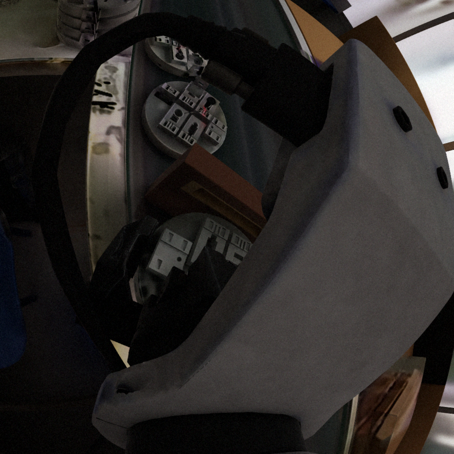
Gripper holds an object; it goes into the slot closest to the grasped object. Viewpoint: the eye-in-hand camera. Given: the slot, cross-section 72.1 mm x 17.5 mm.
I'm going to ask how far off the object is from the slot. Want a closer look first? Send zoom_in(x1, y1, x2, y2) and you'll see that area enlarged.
zoom_in(150, 160, 280, 290)
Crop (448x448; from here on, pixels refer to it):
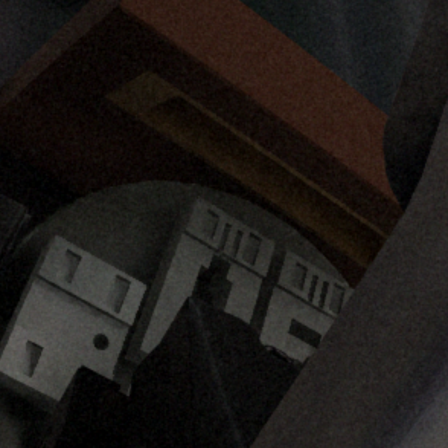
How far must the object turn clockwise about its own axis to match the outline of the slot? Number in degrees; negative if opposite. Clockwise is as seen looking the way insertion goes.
+7
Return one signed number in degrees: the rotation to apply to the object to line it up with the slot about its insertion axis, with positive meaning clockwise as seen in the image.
7
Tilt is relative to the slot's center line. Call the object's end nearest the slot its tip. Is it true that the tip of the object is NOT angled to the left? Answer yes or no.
no
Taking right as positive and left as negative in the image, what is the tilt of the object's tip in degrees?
-4°
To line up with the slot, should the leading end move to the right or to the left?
Right
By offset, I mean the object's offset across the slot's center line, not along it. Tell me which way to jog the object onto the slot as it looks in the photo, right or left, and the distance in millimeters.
Right, 2 millimeters
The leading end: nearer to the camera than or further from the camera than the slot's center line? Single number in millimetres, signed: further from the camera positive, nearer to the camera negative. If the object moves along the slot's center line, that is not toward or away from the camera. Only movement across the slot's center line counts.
+15
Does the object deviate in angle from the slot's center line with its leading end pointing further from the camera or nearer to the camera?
Further
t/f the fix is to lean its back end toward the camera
false
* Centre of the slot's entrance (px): (282, 188)
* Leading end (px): (259, 223)
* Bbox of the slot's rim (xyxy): [138, 93, 413, 264]
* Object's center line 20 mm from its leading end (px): (238, 291)
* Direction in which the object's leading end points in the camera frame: [0.24, -0.79, 0.57]
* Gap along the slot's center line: 4 mm
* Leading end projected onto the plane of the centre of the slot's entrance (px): (265, 208)
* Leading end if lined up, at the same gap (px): (276, 204)
